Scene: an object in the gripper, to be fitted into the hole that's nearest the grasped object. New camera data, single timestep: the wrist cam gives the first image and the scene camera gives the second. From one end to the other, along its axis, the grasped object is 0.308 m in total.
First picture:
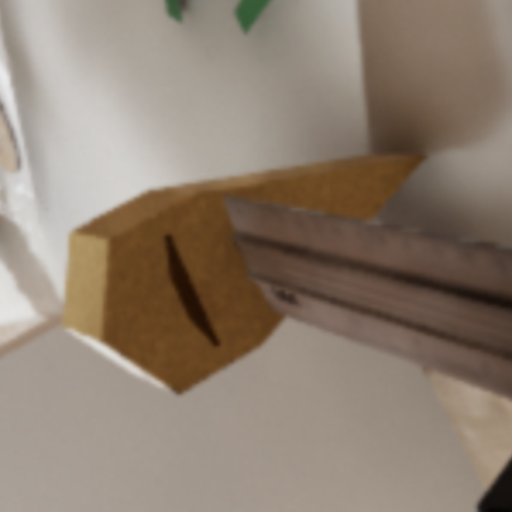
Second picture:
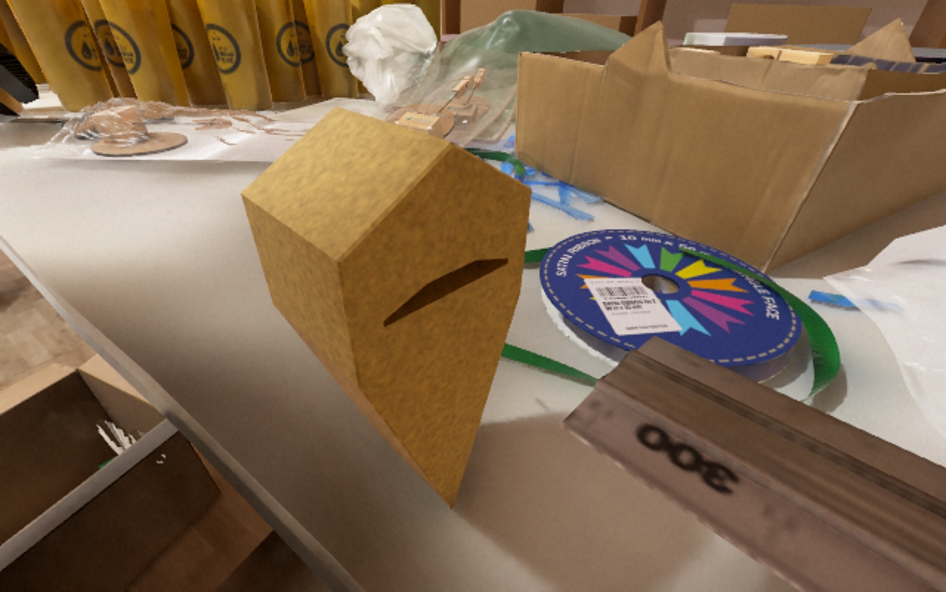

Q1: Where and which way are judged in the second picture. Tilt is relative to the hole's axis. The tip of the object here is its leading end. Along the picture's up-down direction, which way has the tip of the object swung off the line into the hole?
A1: Downward

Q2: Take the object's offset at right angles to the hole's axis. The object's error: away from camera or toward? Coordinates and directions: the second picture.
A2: Away from the camera.

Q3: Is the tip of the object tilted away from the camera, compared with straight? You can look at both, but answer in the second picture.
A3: Yes

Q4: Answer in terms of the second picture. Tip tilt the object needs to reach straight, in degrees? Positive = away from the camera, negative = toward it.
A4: -3°
